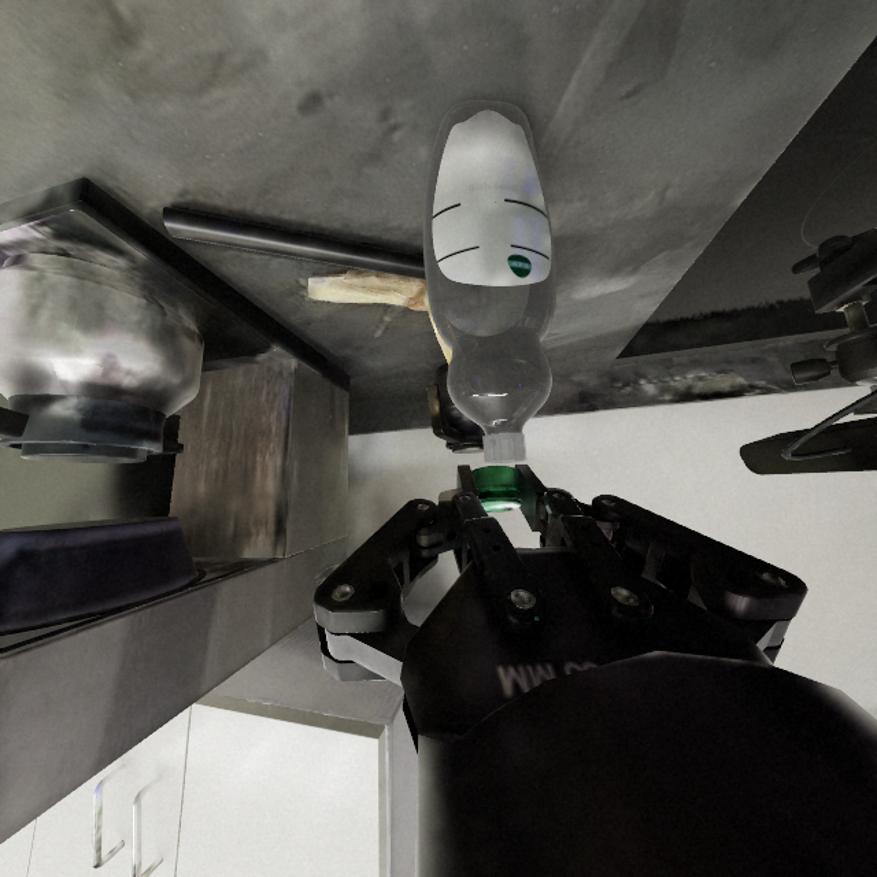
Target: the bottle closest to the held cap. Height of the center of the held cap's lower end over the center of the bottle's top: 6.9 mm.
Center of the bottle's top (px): (505, 462)
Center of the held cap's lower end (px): (491, 474)
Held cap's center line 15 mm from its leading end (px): (494, 499)
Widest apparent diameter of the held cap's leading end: 52 px
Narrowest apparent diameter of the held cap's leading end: 17 px
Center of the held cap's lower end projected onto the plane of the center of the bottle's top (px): (490, 462)
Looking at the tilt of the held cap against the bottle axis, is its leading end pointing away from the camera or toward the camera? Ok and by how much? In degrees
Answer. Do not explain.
Away, 17.0°
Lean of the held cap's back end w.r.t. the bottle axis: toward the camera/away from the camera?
Toward
